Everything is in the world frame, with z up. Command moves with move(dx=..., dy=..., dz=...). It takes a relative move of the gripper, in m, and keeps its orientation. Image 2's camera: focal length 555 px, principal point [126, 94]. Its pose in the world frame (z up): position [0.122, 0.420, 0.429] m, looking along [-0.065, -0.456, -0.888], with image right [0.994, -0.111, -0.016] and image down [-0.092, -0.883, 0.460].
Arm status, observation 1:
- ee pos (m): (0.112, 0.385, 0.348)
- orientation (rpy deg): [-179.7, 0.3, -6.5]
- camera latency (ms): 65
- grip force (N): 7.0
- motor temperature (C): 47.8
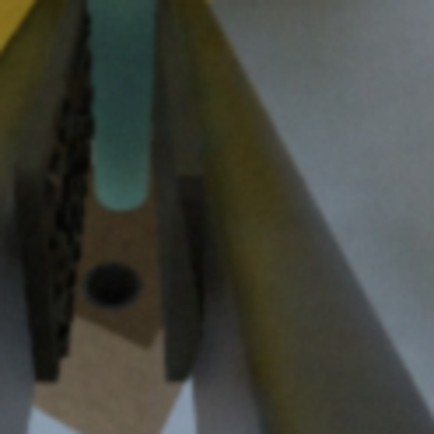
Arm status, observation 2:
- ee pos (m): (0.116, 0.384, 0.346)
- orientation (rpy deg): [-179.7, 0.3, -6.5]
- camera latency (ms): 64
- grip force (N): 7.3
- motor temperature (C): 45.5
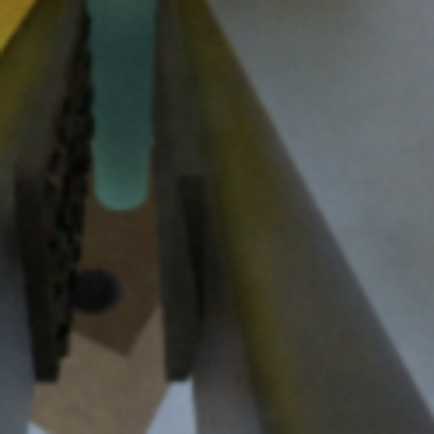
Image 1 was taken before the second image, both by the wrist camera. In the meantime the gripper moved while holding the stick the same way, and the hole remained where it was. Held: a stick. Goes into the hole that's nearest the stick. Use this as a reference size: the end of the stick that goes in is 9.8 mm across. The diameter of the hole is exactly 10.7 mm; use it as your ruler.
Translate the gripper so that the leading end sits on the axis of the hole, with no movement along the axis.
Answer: move(dx=-0.006, dy=0.001, dz=-0.007)
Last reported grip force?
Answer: 7.3 N
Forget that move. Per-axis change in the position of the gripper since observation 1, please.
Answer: (0.004, -0.001, -0.002)
